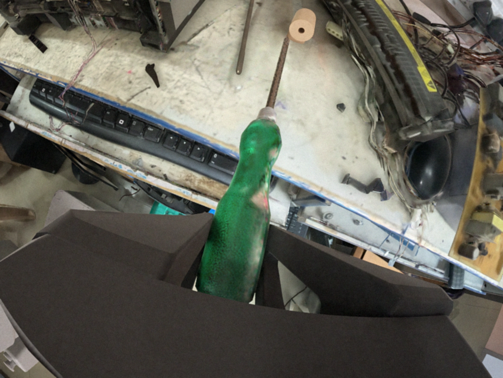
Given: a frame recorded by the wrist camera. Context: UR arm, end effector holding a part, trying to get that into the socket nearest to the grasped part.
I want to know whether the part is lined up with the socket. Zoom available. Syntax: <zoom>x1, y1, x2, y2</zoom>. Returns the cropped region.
<zoom>250, 0, 350, 100</zoom>
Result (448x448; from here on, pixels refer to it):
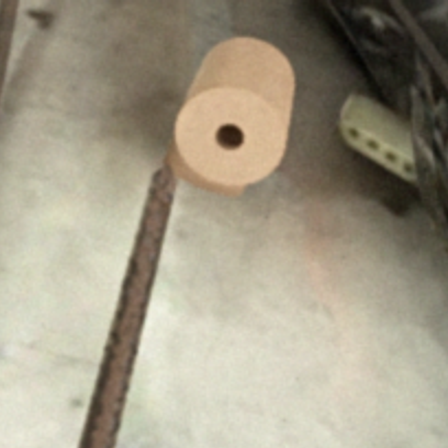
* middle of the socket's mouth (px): (229, 137)
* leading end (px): (167, 167)
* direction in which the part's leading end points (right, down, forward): [0.21, -0.89, 0.41]
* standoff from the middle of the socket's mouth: 19.6 mm
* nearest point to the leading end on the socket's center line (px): (219, 169)
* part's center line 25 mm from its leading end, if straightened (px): (145, 218)
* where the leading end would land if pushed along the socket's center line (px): (180, 135)
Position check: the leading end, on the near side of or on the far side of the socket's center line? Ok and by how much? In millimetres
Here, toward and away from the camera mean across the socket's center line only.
far side, 3.4 mm
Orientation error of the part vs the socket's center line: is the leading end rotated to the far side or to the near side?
near side
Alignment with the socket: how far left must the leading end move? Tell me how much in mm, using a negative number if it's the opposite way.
-9.1
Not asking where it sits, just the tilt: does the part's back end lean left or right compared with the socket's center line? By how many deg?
right, 4°
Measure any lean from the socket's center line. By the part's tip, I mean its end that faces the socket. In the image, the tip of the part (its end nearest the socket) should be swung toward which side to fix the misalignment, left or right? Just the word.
right
